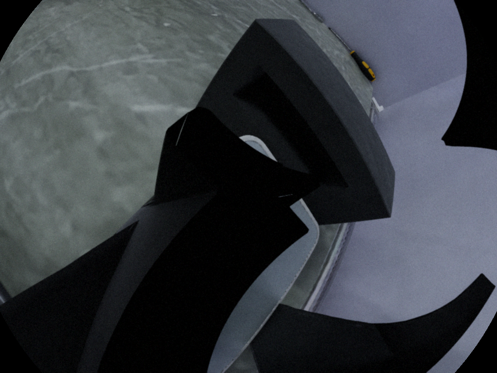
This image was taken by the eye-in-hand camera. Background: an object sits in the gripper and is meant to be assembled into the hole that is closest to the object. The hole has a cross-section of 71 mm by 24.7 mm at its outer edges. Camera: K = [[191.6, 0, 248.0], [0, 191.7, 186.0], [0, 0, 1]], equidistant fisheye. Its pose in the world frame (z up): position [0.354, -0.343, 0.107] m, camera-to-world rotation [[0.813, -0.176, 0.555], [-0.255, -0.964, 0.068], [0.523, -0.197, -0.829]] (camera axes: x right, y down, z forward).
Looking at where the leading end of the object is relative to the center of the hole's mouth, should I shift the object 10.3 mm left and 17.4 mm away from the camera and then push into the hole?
No. That move goes the wrong way. Swing the object's back end 7° towards the camera, pivoting on its leading end. Twist it 10° counterclockwise, as seen from its back end. Shift the object 10.3 mm left and 17.4 mm towards the camera. Then push it straight in.

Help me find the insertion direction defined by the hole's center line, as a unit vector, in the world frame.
[0.86, 0.52, 0.00]

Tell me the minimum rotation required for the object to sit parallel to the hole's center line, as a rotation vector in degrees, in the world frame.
[-3, 6, -4]

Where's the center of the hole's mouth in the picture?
(291, 137)

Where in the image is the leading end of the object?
(279, 188)

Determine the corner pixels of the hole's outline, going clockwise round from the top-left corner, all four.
(257, 63), (349, 187), (312, 195), (231, 94)

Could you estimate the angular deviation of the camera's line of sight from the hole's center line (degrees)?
40

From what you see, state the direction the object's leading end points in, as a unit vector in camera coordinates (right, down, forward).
[0.58, -0.71, 0.40]

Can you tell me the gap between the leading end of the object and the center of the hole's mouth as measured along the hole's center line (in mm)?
15.4

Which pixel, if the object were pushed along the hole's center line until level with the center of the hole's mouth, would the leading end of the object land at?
(292, 169)
